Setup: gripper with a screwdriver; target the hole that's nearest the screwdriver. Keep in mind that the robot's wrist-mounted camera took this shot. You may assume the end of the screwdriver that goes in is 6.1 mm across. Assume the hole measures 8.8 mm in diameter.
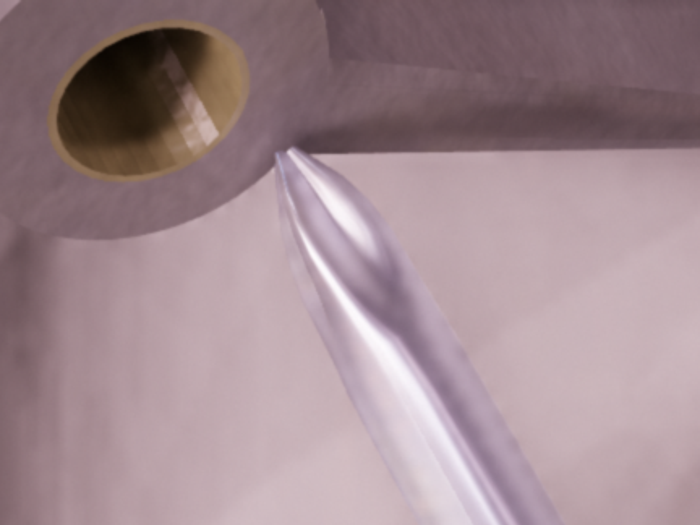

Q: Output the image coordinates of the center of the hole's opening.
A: (152, 105)
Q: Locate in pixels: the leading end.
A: (285, 156)
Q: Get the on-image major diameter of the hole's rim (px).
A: 194
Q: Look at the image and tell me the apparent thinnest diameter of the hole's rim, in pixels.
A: 136
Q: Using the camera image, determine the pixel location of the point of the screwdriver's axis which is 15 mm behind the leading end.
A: (422, 400)
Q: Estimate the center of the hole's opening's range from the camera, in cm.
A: 6.9 cm
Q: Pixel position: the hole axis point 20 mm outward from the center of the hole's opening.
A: (343, 459)
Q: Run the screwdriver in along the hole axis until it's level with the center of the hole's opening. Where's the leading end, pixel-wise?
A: (278, 145)
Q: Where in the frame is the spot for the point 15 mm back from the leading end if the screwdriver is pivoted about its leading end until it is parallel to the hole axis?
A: (419, 393)
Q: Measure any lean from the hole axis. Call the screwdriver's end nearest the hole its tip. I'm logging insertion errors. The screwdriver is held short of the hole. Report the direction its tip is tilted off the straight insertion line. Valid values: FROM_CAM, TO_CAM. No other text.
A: TO_CAM
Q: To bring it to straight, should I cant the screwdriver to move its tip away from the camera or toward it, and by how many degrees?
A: Tip away from the camera, 3°
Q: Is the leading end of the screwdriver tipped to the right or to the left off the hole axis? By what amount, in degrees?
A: 0°
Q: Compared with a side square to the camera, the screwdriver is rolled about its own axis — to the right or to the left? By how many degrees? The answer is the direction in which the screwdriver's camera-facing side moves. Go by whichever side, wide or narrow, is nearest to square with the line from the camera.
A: 21° right
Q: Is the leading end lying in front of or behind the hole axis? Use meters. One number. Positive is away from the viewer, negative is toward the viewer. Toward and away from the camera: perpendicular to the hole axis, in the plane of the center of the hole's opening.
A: 0.0067
